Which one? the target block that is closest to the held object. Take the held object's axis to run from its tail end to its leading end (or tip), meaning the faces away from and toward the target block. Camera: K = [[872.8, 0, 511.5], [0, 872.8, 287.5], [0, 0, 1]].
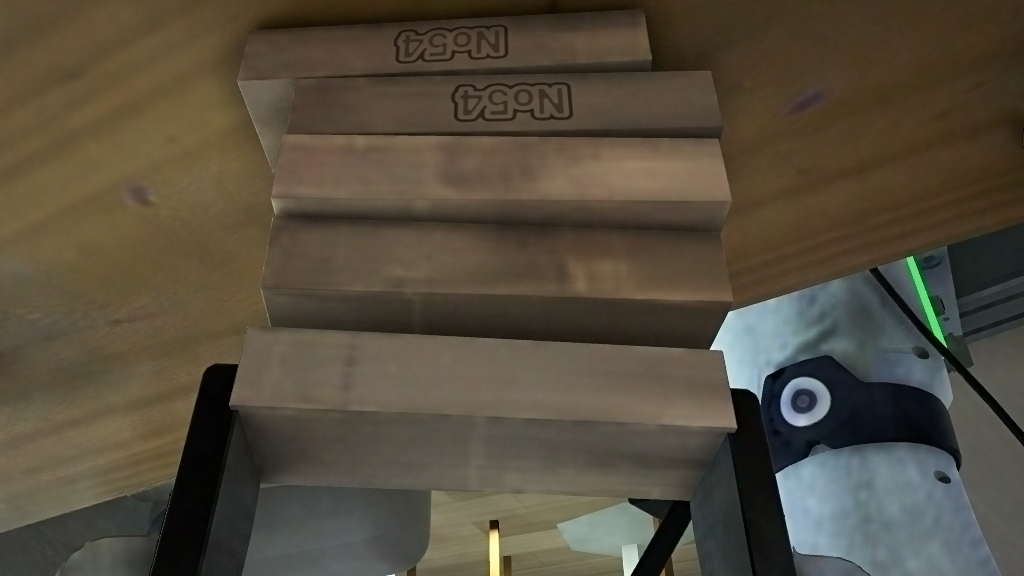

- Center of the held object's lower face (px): [484, 380]
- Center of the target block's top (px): [496, 336]
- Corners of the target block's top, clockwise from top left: [257, 285], [737, 300], [697, 378], [279, 368]
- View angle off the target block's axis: 57°
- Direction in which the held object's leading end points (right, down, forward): [0.00, -0.77, 0.64]
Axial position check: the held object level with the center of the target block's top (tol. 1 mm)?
No
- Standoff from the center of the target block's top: 6.3 mm
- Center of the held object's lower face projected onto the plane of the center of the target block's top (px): [484, 348]
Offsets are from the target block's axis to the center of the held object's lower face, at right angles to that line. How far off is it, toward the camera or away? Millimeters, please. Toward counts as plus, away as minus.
-3.9 mm
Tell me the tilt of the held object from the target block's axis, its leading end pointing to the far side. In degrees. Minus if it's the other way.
+4
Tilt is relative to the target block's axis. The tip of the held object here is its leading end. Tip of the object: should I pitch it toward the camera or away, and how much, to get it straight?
Toward, 4°
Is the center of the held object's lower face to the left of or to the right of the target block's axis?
Left
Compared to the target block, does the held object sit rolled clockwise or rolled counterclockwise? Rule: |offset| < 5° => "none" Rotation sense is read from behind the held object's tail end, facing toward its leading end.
none
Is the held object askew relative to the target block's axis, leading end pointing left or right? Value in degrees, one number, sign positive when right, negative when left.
+1
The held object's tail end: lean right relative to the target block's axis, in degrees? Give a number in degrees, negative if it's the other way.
-1
